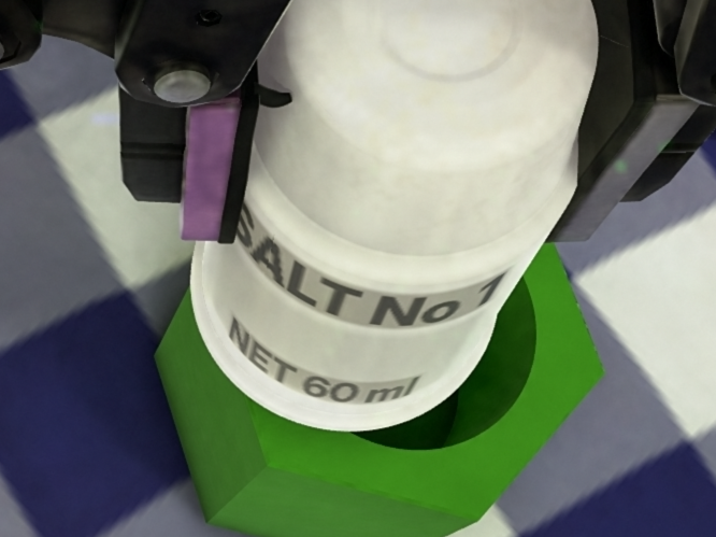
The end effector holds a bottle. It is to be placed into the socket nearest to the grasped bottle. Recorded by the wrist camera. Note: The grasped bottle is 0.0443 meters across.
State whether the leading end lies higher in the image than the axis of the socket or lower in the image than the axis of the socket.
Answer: Lower
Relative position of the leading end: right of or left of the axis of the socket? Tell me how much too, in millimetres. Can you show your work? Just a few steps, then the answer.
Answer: Leading end at (342, 285), socket at (406, 317)
Gap along the axis ≈ 24.4 mm
Pushed straight in, it lands at (300, 336)
Its miss has a component of 107.2 px left
Scale that way ≈ 5.91 px/mm
Offset = 107.2 / 5.91 = 18.1 mm
Answer: Left, 18.1 mm
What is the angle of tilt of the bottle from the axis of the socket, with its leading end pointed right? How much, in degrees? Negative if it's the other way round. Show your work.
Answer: Leading end at (342, 285)
50 mm back along its center line: (407, 116)
If it were straight, that would be at (470, 128)
The difference has a component of 60.9 px left
At about 8.75 px/mm, that's 60.9 / 8.75 = 7.0 mm
Its rear end leans asin(7.0 / 50) = 8° that way, so its leading end points right
Answer: 8
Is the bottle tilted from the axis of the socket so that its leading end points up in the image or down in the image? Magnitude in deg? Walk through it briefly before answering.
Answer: Leading end at (342, 285)
50 mm back along its center line: (407, 116)
If it were straight, that would be at (470, 128)
The difference has a component of 10.9 px up in the image
At about 8.27 px/mm, that's 10.9 / 8.27 = 1.3 mm
Its rear end leans asin(1.3 / 50) = 1° that way, so its leading end points down in the image
Answer: Down, 1 deg
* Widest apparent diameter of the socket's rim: 274 px
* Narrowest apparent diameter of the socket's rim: 245 px
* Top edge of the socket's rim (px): (399, 191)
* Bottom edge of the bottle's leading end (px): (349, 432)
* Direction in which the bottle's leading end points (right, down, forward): [0.00, 0.30, 0.95]
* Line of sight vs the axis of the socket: 27 deg
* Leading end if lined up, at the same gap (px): (460, 264)
